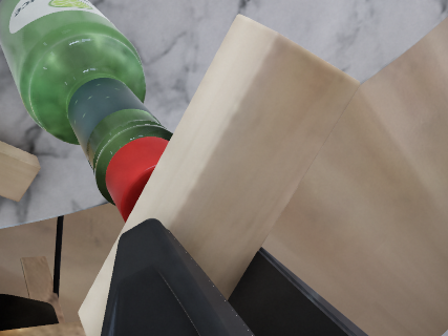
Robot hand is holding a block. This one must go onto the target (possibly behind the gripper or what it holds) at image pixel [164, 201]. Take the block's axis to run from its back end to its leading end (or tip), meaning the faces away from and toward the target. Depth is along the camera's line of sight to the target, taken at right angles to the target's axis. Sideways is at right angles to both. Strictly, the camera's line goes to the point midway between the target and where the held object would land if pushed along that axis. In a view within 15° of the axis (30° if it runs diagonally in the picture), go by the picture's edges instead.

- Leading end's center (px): [196, 188]
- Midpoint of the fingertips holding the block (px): [188, 237]
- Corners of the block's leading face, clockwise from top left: [236, 11], [319, 61], [165, 323], [76, 312]
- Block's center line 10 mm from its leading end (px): [215, 211]
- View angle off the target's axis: 39 degrees
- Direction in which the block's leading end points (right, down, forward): [-0.43, -0.46, 0.78]
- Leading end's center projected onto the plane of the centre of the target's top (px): [170, 155]
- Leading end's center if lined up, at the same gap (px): [188, 237]
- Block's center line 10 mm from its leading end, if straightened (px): [215, 212]
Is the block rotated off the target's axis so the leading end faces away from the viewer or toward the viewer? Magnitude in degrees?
0 degrees
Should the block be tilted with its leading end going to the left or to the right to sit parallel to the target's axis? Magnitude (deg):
1 degree right
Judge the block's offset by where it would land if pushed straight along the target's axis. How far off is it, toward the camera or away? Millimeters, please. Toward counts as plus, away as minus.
+11 mm
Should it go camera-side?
No.
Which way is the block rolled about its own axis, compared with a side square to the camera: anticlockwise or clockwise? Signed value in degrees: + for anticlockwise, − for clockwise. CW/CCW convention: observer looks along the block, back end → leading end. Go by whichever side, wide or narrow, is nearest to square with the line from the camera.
26
